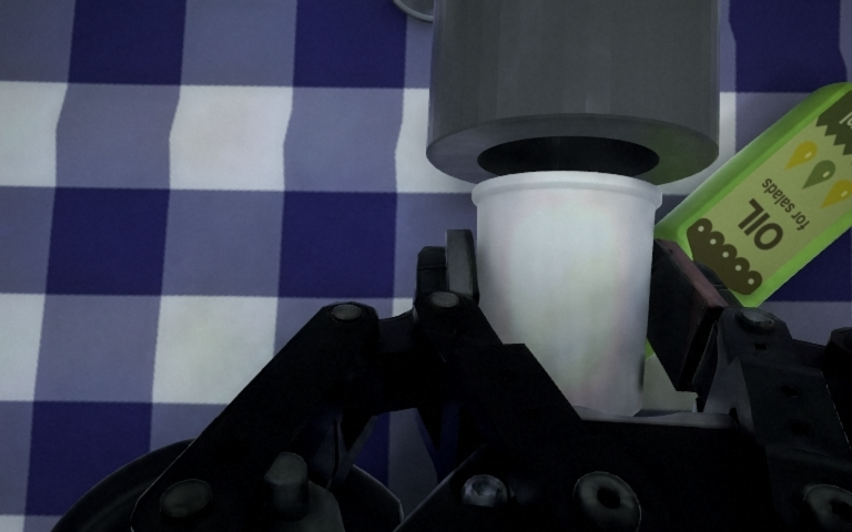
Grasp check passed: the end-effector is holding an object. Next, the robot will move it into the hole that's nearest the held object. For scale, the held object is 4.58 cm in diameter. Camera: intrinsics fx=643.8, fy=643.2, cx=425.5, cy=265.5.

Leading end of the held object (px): (564, 194)
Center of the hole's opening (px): (565, 163)
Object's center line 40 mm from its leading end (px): (557, 356)
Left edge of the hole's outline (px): (477, 163)
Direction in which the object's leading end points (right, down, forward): [0.06, -0.99, 0.11]
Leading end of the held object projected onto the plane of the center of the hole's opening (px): (565, 154)
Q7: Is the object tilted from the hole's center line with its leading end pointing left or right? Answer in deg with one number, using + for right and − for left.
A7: 0
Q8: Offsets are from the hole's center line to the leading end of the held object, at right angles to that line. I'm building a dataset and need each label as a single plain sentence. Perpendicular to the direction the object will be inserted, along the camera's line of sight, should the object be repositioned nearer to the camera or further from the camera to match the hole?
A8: It should be repositioned further from the camera.
